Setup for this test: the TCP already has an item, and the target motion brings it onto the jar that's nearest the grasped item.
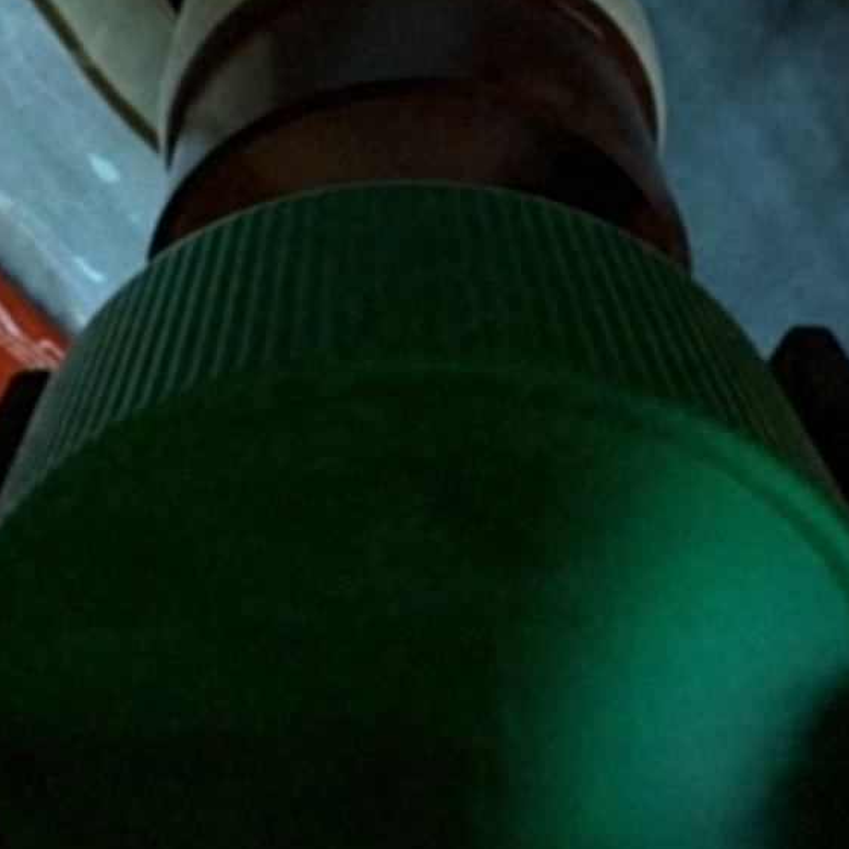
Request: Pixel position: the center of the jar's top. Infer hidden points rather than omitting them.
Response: [409, 313]

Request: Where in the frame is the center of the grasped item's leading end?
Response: [399, 528]

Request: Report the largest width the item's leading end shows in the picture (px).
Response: 765 px

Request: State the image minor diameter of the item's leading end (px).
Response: 597 px

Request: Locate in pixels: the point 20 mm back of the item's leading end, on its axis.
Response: [407, 710]

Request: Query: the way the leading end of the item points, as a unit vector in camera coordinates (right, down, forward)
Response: [0.07, -0.47, 0.88]

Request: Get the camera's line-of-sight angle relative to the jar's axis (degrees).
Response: 43°

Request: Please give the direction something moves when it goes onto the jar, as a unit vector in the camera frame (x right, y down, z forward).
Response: [0.06, -0.68, 0.73]

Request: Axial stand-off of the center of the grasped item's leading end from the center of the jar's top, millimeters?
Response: 27 mm

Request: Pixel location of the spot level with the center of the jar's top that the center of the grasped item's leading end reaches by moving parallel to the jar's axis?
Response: [393, 318]

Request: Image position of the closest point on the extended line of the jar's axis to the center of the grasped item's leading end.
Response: [418, 523]

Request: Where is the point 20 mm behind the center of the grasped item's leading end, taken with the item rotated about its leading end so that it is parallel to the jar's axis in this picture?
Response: [405, 749]

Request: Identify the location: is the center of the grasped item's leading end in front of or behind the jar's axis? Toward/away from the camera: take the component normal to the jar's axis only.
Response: Behind

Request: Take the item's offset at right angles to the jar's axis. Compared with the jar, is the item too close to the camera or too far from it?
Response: Too far

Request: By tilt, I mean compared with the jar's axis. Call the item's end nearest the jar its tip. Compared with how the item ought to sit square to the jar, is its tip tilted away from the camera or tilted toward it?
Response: Away from the camera

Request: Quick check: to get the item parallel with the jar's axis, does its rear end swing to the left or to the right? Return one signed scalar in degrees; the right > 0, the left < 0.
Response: -1
